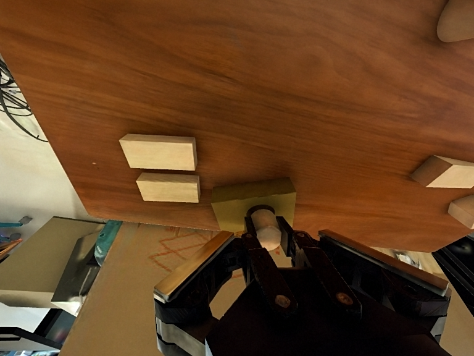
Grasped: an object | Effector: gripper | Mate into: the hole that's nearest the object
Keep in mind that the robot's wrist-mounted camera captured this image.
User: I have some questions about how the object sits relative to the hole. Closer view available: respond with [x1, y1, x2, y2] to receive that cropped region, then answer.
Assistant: [210, 180, 310, 280]
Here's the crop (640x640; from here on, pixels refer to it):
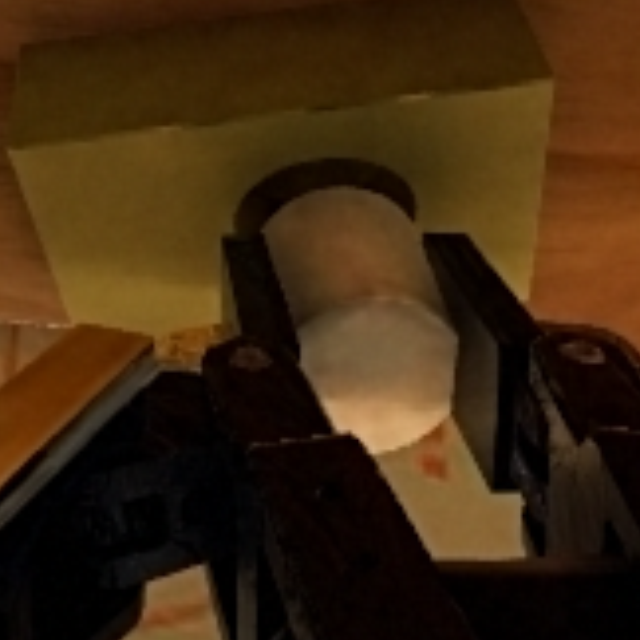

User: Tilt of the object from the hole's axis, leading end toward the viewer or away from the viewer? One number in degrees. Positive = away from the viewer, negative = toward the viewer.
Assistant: 16

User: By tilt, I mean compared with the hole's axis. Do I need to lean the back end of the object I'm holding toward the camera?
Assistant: No.

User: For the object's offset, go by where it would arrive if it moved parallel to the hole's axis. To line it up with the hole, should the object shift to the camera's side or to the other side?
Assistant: the camera's side

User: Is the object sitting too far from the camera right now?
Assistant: Yes

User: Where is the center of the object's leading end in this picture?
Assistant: (335, 257)

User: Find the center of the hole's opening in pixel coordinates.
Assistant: (324, 219)

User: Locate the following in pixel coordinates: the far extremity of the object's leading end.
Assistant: (349, 323)

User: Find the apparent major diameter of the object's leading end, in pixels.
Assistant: 169

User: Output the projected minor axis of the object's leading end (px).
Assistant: 137

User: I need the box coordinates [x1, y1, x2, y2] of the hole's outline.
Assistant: [234, 158, 416, 275]

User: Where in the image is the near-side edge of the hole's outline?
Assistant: (313, 158)

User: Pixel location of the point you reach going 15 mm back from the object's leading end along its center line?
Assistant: (352, 315)

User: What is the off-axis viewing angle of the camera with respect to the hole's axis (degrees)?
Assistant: 52

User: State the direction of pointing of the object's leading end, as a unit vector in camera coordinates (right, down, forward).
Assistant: [-0.03, -0.36, 0.93]

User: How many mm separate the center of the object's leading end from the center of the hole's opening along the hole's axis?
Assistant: 5.7 mm

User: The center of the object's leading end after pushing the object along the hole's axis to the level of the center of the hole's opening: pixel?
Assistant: (330, 230)
